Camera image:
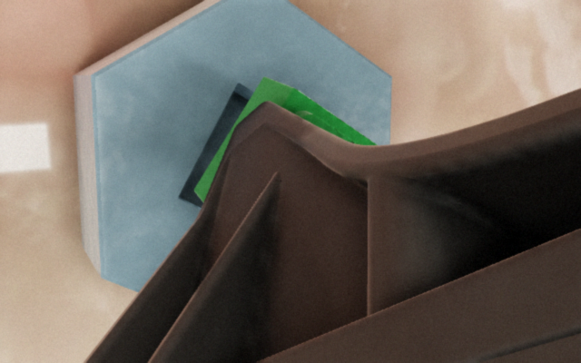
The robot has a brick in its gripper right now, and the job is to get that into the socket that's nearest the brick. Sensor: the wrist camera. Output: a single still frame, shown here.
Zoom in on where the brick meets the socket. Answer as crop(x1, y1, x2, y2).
crop(100, 0, 410, 310)
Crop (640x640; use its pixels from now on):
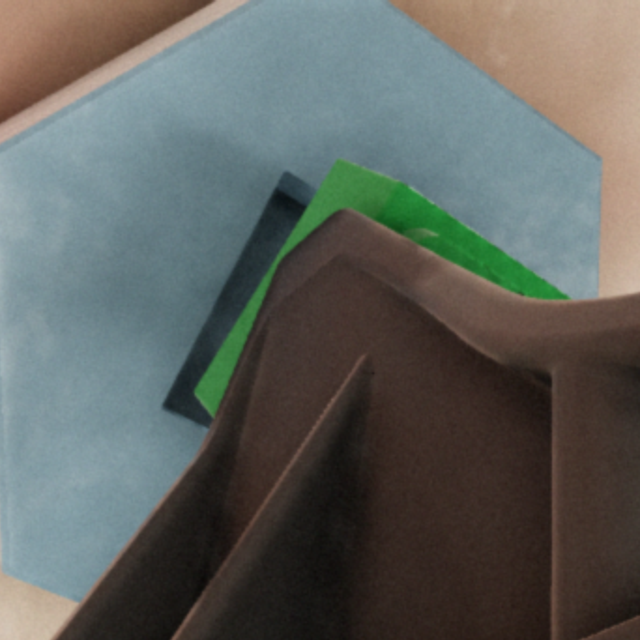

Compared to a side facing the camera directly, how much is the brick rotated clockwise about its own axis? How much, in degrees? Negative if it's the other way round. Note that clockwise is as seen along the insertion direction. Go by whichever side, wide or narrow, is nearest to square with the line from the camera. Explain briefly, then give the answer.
Across its leading end, its midline runs from (302, 451) to (442, 226)
Square to the camera, that would run from (294, 446) to (449, 232)
So it's rolled about 4° anticlockwise
So: -4

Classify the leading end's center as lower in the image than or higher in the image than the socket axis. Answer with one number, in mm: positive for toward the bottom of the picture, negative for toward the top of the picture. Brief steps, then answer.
Leading end at (371, 339), socket at (330, 347)
Gap along the axis ≈ 10.0 mm
Pushed straight in, it lands at (337, 329)
Its miss has a component of 19.3 px toward the top of the picture
Scale that way ≈ 7.87 px/mm
Offset = 19.3 / 7.87 = 2.5 mm
So: -2.5

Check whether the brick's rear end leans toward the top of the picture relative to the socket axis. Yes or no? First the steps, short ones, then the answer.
Leading end at (371, 339)
10 mm back along its center line: (403, 362)
If it were straight, that would be at (409, 350)
The difference has a component of 13.1 px toward the bottom of the picture
At about 8.84 px/mm, that's 13.1 / 8.84 = 1.5 mm
Its rear end leans asin(1.5 / 10) = 9° that way, so its leading end points toward the top of the picture
So: no

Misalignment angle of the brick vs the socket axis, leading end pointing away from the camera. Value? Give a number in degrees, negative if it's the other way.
2
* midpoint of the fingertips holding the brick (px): (432, 301)
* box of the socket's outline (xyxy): [160, 169, 483, 512]
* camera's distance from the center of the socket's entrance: 16.0 cm
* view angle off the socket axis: 25°
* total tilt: 9°
